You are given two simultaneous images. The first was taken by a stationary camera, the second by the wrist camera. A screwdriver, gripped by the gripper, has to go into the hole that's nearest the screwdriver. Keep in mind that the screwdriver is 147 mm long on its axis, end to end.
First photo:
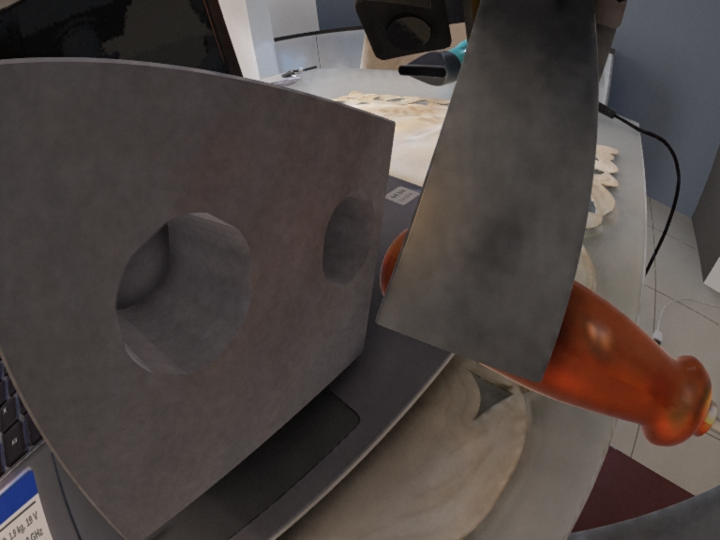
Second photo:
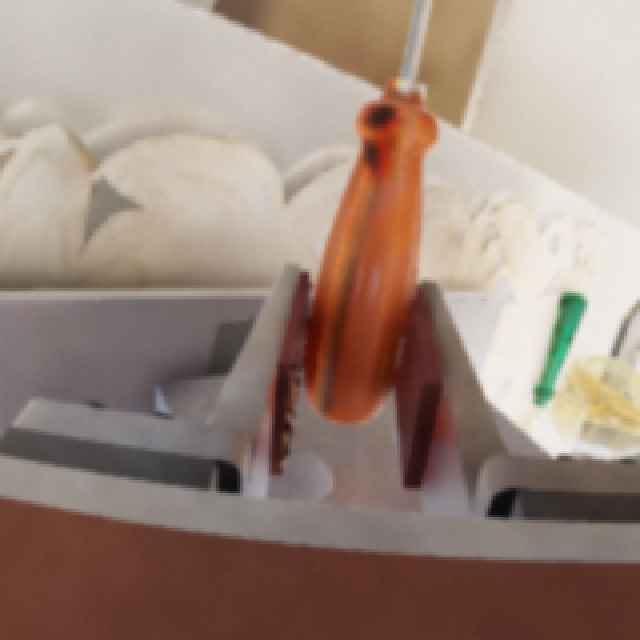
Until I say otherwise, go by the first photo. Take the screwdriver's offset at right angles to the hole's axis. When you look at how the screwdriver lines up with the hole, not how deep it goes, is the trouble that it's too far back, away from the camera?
No
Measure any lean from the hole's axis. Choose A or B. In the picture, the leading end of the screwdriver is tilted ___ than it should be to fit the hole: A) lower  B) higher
B
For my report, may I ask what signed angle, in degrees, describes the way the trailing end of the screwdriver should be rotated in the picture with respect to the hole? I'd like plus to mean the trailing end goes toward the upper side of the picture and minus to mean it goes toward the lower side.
+9°
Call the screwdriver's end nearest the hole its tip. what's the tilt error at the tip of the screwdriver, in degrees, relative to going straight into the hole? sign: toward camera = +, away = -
-2°
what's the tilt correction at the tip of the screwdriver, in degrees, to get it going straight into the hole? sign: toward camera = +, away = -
+2°
